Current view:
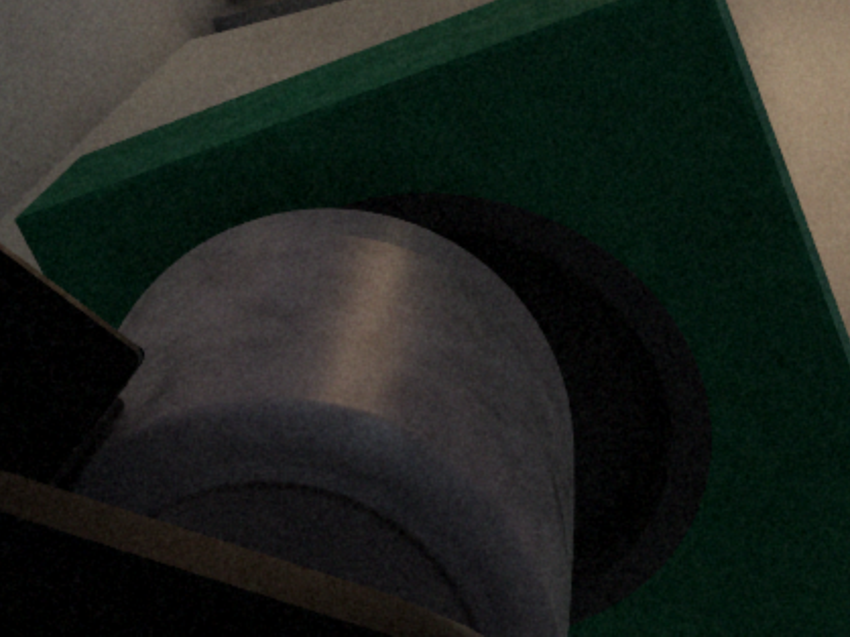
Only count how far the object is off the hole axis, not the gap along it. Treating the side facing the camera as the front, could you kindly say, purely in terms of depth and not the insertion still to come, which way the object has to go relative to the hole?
Toward the back
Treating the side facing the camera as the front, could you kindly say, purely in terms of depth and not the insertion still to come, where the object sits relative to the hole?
In front of it
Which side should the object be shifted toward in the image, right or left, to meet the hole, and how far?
Right, 17.1 mm
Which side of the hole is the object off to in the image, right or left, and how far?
Left, 17.1 mm
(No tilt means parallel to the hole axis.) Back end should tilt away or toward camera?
away
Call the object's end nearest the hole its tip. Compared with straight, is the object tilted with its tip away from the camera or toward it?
It's tilted with its tip away from the camera.
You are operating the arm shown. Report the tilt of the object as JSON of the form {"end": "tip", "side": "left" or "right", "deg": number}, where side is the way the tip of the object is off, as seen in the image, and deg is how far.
{"end": "tip", "side": "left", "deg": 3.8}
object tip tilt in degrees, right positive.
-3.8
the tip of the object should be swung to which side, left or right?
right
